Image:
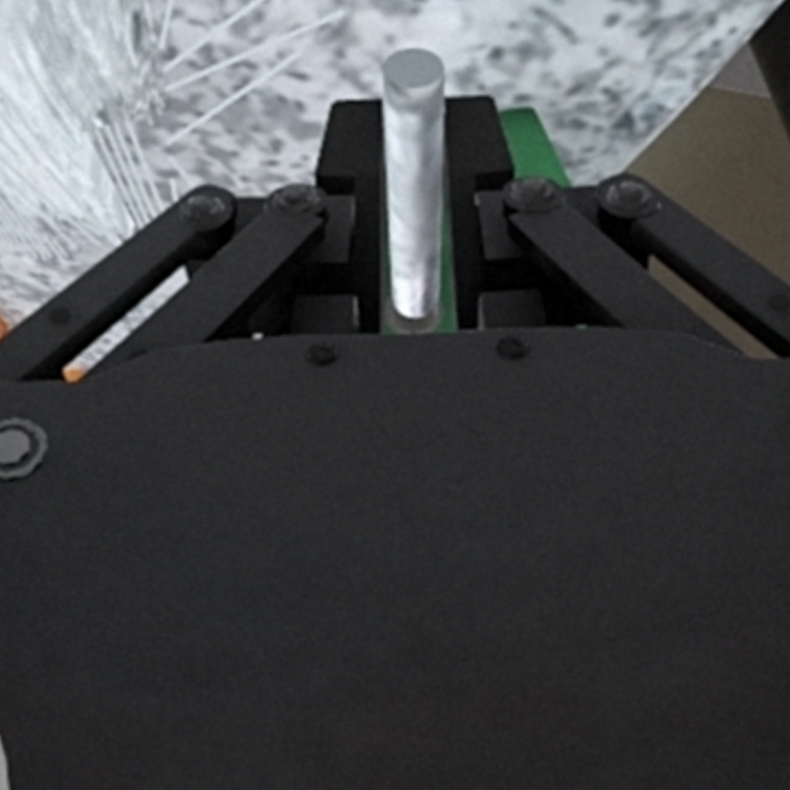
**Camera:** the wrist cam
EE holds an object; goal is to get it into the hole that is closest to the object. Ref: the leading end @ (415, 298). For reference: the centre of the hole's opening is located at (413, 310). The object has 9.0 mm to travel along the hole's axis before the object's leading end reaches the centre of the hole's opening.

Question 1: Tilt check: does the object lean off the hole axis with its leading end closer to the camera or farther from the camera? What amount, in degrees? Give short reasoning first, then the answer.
If it were straight, the object would be seen about 28° from end-on
It's seen about 32° from end-on
Its tail end leans 32 - 28 = 4° farther from the camera, so its leading end points closer to the camera
Final answer: 4° closer

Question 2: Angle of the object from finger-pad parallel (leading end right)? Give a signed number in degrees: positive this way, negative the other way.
1

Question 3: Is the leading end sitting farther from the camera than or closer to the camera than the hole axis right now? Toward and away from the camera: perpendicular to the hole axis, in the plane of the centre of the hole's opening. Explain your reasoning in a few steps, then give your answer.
Leading end at (415, 298), hole at (413, 310)
Gap along the axis ≈ 9.0 mm
Pushed straight in, it lands at (416, 320)
Its miss has a component of 9.9 px closer to the camera
Scale that way ≈ 4.69 px/mm
Offset = 9.9 / 4.69 = 2.1 mm
Final answer: Closer
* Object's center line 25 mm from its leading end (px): (415, 212)
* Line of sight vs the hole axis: 27°
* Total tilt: 5°
